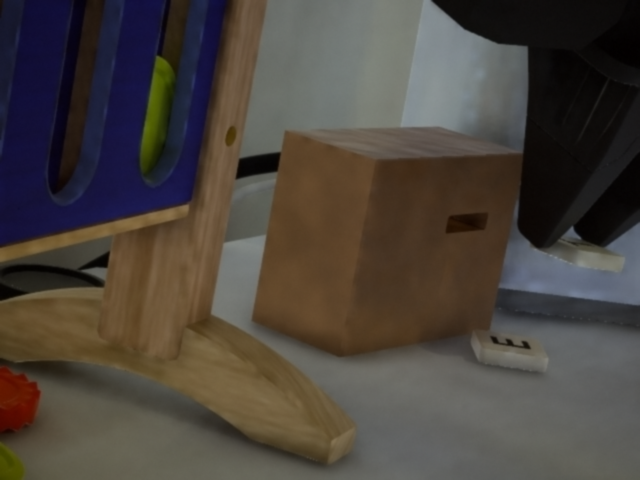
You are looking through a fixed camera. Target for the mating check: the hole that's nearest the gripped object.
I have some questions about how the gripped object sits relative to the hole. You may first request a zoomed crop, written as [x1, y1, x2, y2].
[380, 90, 640, 350]
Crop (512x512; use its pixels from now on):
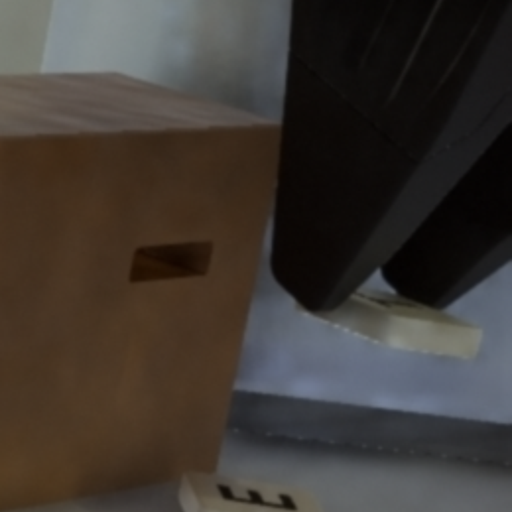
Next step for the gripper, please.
Tilt the gripped object's rear end 2° toward the top of the picture and 12° further from the camera, pivoting on its leading end. Roll it 6° anticlockwise, as seen from its rear end. Move the gripped object 2 mm toward the bottom of the picture and 5 mm nearer to the camera. Then slide it straight in.
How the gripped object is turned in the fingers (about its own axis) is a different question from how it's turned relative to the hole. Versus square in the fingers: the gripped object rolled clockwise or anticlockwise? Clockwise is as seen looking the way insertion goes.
Clockwise
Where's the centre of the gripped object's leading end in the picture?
[338, 299]
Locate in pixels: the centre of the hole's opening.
[171, 261]
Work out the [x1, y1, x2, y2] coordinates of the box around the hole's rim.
[128, 240, 214, 283]
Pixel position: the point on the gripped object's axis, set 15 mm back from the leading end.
[416, 329]
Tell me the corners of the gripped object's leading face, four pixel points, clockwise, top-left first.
[296, 276], [388, 290], [379, 321], [288, 307]
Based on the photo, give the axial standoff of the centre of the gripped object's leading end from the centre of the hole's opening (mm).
25 mm
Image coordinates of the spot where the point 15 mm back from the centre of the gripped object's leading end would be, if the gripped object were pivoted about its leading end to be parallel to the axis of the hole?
[429, 329]
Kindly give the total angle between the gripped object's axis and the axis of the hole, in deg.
12°
